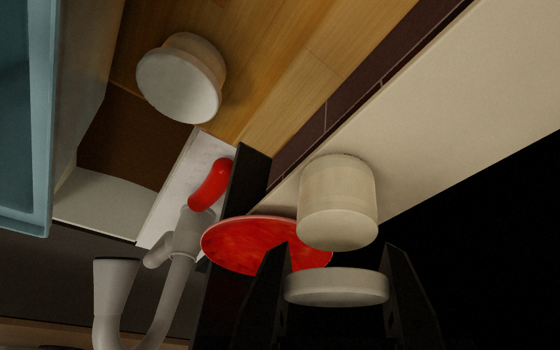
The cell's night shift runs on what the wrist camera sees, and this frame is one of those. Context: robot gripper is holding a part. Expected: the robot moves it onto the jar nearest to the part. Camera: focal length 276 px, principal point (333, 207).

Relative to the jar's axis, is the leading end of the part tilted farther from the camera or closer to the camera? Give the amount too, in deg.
closer, 9 deg

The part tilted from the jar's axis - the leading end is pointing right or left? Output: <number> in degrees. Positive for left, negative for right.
0

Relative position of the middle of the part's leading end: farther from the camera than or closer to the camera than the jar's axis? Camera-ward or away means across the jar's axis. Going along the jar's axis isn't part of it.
farther

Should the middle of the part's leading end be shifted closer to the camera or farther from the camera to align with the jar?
closer

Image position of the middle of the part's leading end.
(336, 280)

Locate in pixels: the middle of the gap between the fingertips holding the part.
(336, 256)

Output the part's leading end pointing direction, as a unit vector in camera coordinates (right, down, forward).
[0.01, -0.89, 0.45]

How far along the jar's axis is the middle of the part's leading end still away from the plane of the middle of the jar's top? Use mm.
21.7 mm

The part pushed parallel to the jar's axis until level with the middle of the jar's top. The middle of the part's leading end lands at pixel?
(336, 237)
